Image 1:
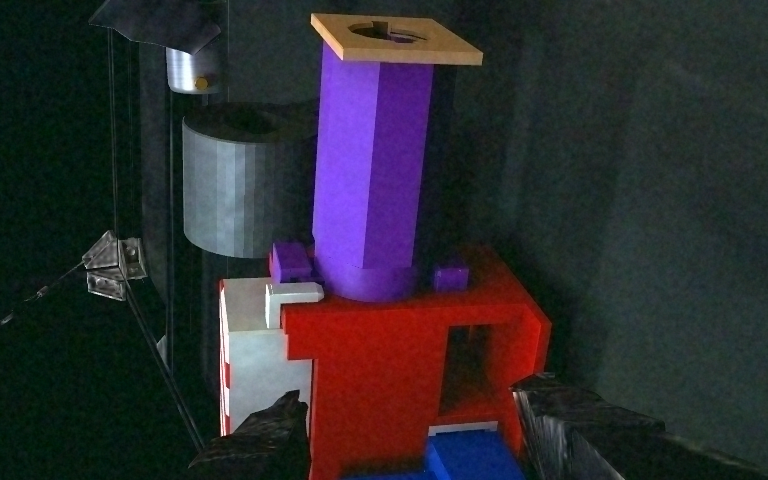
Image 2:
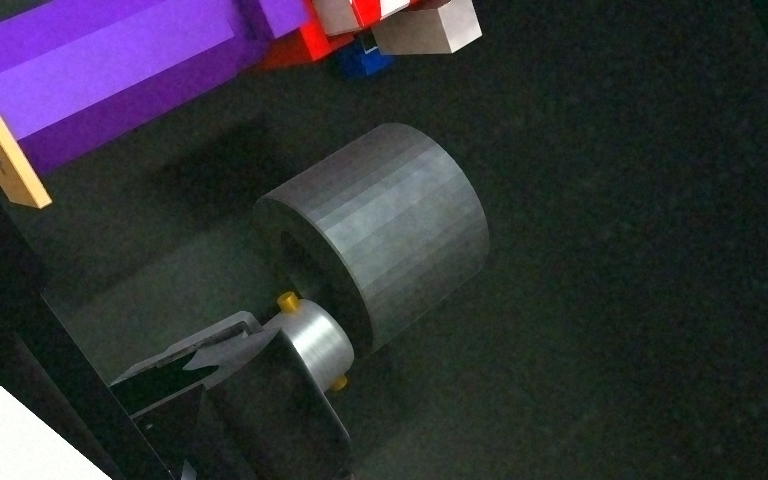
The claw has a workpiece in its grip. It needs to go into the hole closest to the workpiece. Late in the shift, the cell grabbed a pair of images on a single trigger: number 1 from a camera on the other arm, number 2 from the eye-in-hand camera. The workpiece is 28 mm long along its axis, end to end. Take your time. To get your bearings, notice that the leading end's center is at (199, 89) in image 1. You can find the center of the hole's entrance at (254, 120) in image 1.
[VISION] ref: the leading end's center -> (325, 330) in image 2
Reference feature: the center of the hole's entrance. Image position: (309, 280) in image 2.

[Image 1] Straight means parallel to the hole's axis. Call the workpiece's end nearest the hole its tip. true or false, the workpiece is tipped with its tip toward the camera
true
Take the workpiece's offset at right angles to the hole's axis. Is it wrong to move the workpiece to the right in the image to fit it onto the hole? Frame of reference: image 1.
No
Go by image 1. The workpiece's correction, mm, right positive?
18.0 mm
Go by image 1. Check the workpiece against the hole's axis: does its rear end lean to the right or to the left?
left
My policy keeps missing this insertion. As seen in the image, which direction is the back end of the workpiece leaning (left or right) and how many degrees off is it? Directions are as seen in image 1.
Left, 3 degrees
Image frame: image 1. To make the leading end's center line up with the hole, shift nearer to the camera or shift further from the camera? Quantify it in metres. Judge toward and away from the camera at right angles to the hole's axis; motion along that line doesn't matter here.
0.0035 m nearer
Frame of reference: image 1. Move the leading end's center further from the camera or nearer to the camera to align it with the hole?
nearer
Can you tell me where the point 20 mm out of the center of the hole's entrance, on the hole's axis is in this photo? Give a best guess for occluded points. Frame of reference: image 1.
(256, 60)
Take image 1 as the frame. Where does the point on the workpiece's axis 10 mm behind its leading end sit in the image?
(197, 58)
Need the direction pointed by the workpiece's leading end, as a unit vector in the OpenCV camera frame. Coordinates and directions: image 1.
[-0.03, 0.93, 0.36]
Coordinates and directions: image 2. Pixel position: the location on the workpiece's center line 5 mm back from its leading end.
(309, 344)
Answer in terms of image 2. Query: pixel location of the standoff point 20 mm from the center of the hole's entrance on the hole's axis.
(242, 326)
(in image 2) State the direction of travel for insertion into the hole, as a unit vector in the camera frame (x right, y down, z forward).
[0.73, -0.51, 0.45]
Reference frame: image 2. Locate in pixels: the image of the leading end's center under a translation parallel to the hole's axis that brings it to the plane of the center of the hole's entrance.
(356, 308)
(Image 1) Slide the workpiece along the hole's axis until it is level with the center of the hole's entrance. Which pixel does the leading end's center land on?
(199, 115)
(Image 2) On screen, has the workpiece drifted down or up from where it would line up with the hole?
Down
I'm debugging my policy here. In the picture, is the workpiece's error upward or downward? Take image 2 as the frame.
Downward
